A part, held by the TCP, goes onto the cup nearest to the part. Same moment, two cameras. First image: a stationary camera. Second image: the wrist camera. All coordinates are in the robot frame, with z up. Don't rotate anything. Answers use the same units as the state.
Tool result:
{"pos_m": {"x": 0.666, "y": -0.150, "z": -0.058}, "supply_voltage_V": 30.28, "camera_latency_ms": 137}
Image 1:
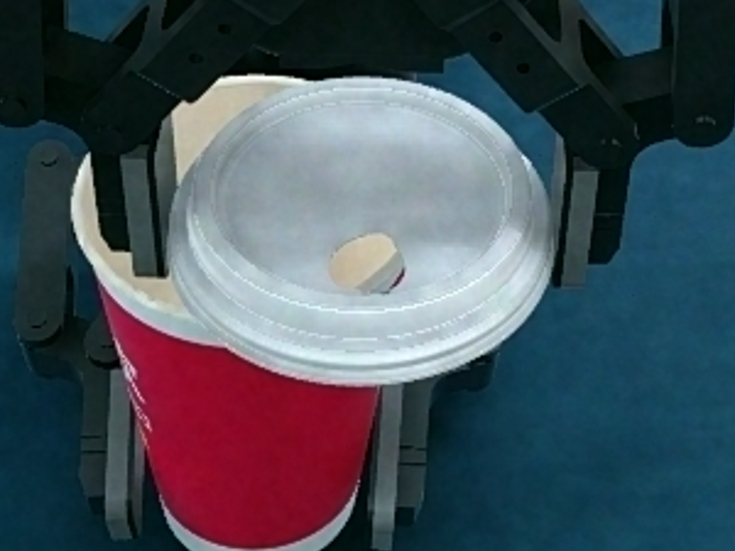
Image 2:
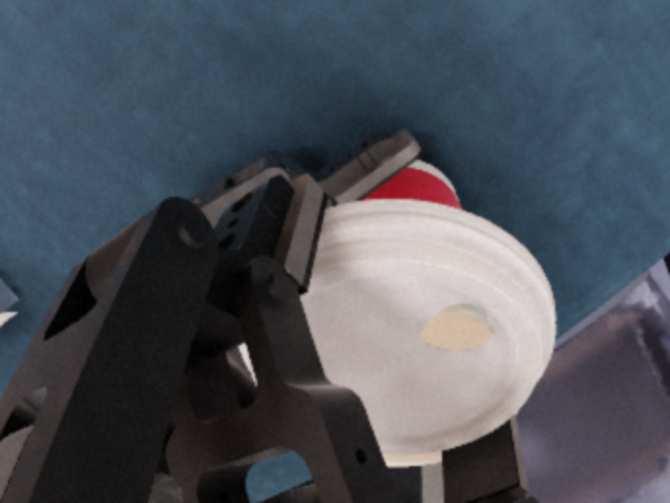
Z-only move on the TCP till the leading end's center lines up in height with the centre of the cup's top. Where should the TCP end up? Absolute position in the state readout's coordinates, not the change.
{"x": 0.666, "y": -0.150, "z": -0.063}
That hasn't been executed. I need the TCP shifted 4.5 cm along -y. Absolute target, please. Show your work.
Now at {"x": 0.666, "y": -0.150, "z": -0.058}
Move by {"x": 0.000, "y": -0.045, "z": 0.000}
x: 0.666 + 0.000 = 0.666
y: -0.150 - 0.045 = -0.195
z: -0.058 + 0.000 = -0.058
Final answer: {"x": 0.666, "y": -0.195, "z": -0.058}
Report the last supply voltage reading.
30.28 V
